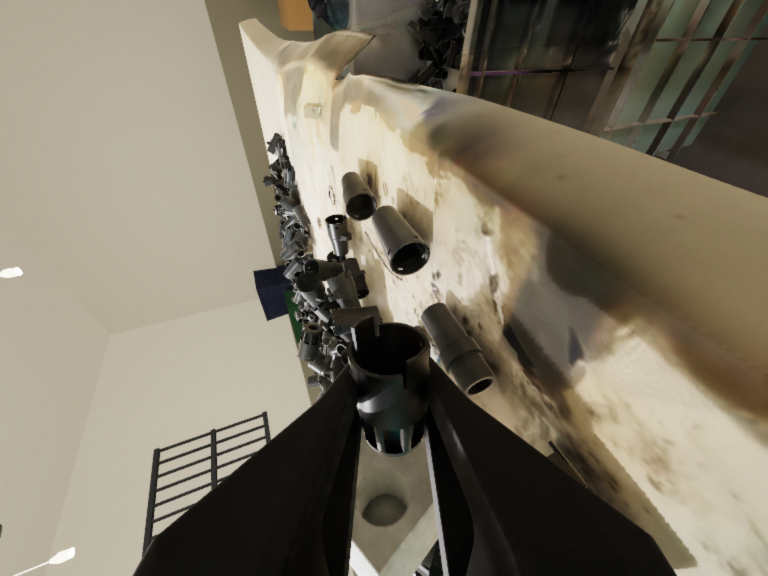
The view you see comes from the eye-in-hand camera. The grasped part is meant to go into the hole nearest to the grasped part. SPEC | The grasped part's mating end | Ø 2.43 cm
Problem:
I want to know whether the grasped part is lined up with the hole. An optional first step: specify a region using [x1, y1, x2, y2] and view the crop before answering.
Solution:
[210, 206, 580, 576]
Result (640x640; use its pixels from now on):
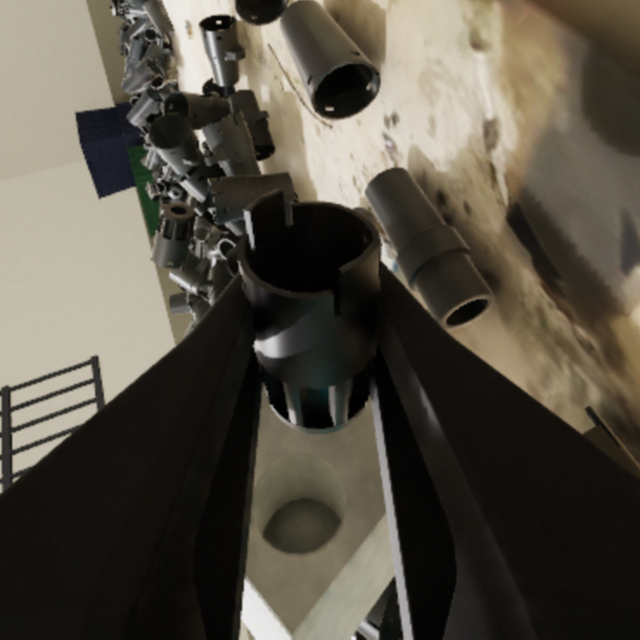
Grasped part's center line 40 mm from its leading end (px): [308, 236]
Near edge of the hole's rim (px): [303, 554]
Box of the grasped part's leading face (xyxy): [266, 342, 370, 435]
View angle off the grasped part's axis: 35°
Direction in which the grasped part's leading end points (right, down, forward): [0.06, 0.86, 0.51]
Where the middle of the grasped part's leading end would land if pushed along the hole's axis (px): [328, 521]
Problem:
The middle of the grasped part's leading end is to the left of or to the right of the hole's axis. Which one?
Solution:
Right
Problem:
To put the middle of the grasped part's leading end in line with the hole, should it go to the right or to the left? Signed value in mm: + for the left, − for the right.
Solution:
7
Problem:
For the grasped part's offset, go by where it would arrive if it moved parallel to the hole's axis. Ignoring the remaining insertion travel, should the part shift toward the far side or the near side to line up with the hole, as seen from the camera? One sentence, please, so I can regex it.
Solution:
It should shift toward the far side.
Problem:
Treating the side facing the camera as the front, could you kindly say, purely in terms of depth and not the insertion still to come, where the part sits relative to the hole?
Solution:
In front of it
